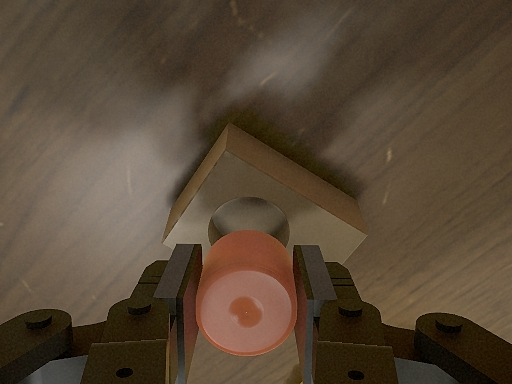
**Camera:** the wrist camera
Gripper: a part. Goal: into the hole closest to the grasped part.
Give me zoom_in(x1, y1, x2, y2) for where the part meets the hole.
zoom_in(100, 100, 380, 380)
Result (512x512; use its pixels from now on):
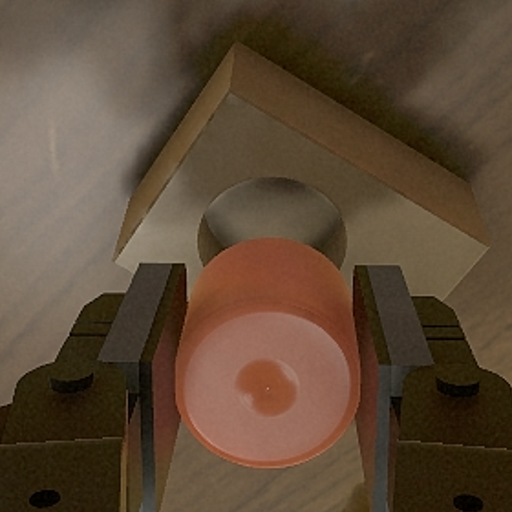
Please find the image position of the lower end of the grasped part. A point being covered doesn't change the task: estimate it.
[271, 315]
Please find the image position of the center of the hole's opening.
[272, 243]
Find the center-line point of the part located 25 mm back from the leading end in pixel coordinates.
[267, 388]
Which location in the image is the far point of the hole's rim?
[270, 305]
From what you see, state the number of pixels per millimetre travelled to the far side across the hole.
4.6
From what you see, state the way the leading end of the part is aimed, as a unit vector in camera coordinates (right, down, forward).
[0.01, -0.27, 0.96]
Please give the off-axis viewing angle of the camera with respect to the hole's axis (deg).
31°
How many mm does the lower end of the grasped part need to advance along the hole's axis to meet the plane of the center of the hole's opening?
26 mm
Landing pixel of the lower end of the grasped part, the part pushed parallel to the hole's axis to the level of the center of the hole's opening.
[273, 234]
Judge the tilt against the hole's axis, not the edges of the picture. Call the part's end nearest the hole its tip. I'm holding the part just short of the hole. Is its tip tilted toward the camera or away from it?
Away from the camera.
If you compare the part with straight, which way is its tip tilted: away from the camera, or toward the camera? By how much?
Away from the camera, 11 degrees
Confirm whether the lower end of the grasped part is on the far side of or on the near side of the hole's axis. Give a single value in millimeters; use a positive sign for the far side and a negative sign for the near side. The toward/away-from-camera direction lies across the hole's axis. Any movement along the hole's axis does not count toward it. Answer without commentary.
-2
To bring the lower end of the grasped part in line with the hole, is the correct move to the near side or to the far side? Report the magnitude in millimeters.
Far side, 2 mm
